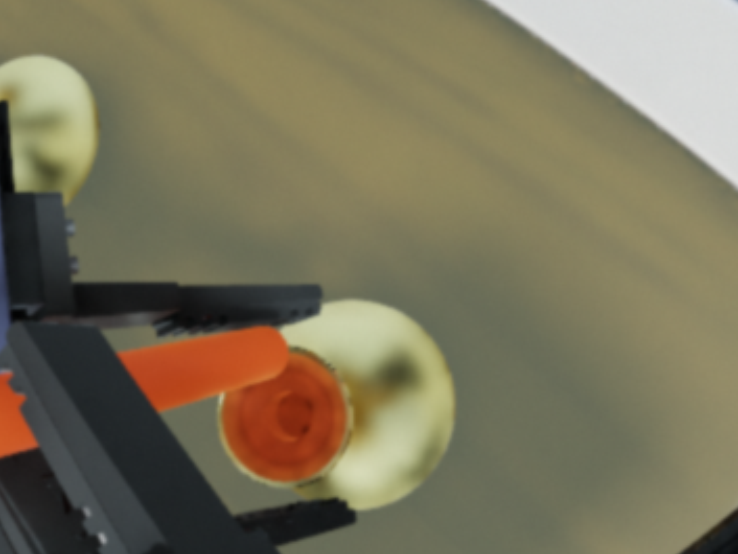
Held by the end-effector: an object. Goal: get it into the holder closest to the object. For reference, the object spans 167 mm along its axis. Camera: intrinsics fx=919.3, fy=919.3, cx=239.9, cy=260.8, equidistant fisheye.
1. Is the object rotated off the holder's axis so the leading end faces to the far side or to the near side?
Near side

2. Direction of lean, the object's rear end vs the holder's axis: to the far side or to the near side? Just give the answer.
Far side

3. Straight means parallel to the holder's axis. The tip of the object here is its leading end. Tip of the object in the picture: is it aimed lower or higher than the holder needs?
higher

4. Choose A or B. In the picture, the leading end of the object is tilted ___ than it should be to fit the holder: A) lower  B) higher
B

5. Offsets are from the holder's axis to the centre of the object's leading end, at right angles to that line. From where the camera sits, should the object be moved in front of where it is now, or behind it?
behind
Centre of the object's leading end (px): (266, 352)
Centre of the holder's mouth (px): (282, 417)
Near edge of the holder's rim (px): (343, 413)
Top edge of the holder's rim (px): (278, 354)
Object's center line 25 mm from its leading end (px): (211, 365)
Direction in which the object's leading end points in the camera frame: [0.45, -0.02, 0.89]
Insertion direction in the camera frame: [0.35, 0.11, 0.93]
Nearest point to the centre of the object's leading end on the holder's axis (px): (247, 423)
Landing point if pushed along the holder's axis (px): (299, 353)
